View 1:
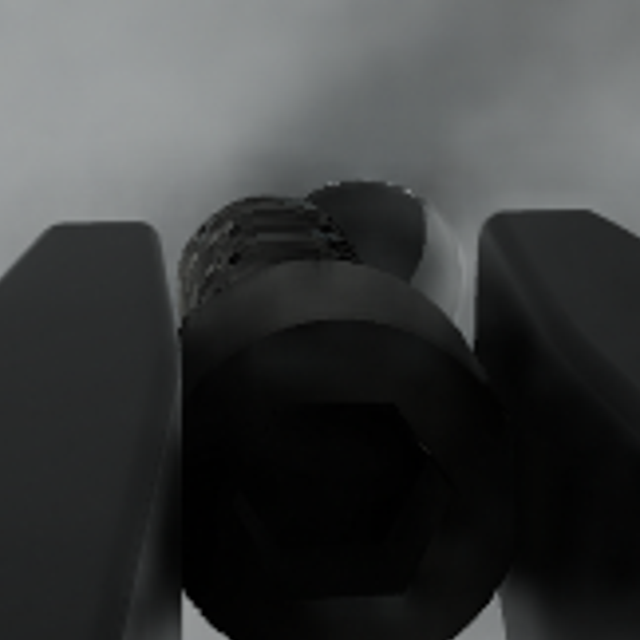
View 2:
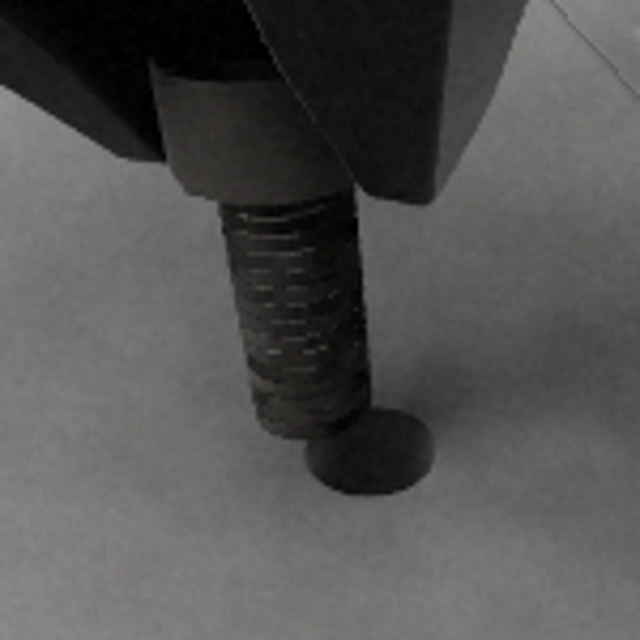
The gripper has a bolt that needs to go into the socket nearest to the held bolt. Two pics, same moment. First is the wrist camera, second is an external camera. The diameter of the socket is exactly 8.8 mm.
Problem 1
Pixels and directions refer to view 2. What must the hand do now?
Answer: Shift the bolt 4 mm right and 3 mm toward the camera. Then guide it straight in.
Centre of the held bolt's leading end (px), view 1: (267, 283)
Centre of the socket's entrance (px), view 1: (361, 280)
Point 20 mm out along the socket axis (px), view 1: (430, 406)
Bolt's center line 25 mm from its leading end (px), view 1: (331, 468)
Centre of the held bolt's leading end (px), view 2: (313, 401)
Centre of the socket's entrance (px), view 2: (371, 449)
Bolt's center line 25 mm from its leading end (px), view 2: (272, 81)
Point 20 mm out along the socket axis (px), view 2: (356, 205)
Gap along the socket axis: 3 mm
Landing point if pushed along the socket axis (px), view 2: (316, 428)
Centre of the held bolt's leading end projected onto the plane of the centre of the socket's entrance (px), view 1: (261, 269)
